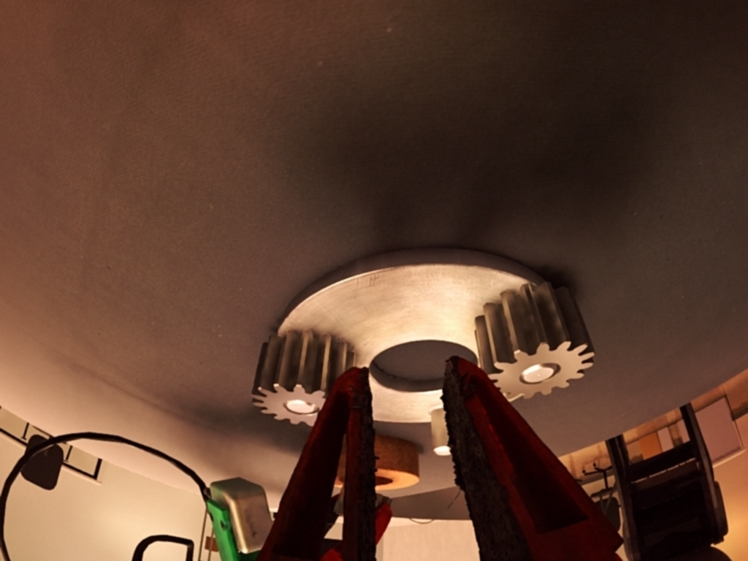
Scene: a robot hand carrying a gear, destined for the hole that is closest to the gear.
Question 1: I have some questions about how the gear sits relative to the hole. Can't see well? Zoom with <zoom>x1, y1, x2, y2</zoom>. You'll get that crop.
<zoom>310, 430, 420, 540</zoom>
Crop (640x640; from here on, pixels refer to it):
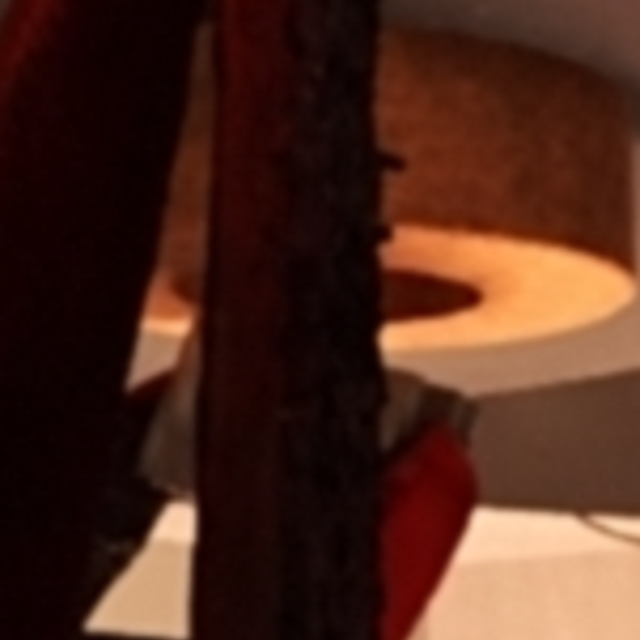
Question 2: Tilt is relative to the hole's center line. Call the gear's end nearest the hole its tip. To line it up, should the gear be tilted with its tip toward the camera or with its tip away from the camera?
Tilt it 3° with its tip away from the camera.
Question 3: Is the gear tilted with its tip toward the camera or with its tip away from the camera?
It's tilted 3° with its tip toward the camera.
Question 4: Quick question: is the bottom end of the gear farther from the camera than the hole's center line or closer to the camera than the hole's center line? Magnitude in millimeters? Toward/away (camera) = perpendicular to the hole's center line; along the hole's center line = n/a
Unclear from this view: somewhere between 2 mm closer and 12 mm farther. A closer look or another angle would help.
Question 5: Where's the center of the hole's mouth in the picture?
[326, 296]
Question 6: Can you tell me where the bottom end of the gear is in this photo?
[336, 363]
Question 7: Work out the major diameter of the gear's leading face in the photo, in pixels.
301
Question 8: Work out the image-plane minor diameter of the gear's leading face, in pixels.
33
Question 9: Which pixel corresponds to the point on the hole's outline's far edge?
[325, 325]
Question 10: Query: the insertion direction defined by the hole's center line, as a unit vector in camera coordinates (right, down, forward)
[0.02, -0.73, 0.68]
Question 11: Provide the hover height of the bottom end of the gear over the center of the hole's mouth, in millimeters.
10
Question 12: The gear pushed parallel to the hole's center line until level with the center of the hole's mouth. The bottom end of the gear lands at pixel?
[338, 298]
